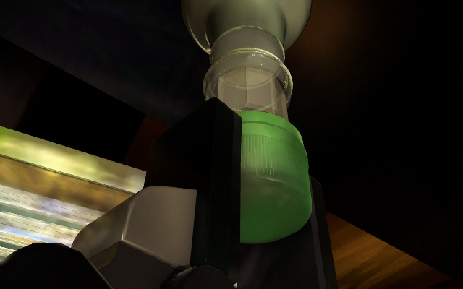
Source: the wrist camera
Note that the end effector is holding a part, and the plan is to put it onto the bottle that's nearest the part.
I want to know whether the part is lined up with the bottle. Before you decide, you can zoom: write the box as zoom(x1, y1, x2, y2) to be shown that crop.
zoom(150, 40, 340, 230)
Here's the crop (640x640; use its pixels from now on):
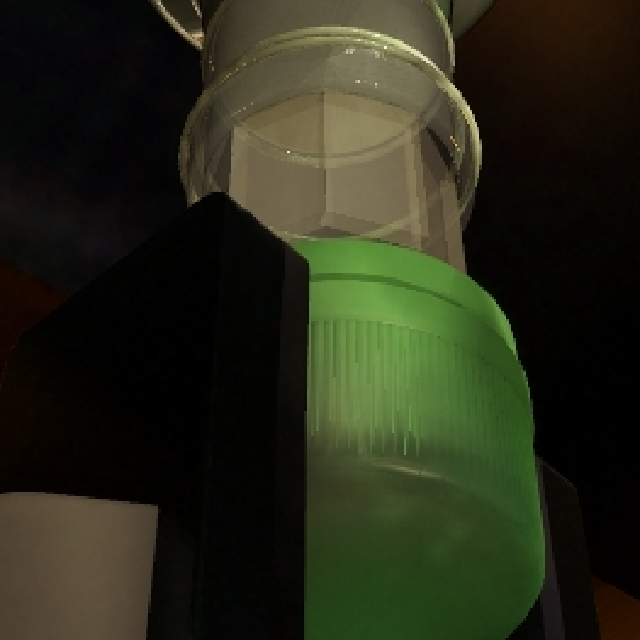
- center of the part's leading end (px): (337, 368)
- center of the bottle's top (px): (332, 314)
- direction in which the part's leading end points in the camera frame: [0.02, -0.74, 0.68]
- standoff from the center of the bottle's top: 8.5 mm
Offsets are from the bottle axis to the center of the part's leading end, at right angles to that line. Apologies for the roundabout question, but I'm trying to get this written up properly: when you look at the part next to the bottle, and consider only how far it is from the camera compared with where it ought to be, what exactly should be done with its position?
Move it farther from the camera
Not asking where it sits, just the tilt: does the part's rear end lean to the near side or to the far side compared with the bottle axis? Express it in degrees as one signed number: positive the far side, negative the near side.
1
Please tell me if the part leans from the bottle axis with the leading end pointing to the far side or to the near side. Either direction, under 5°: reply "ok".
ok
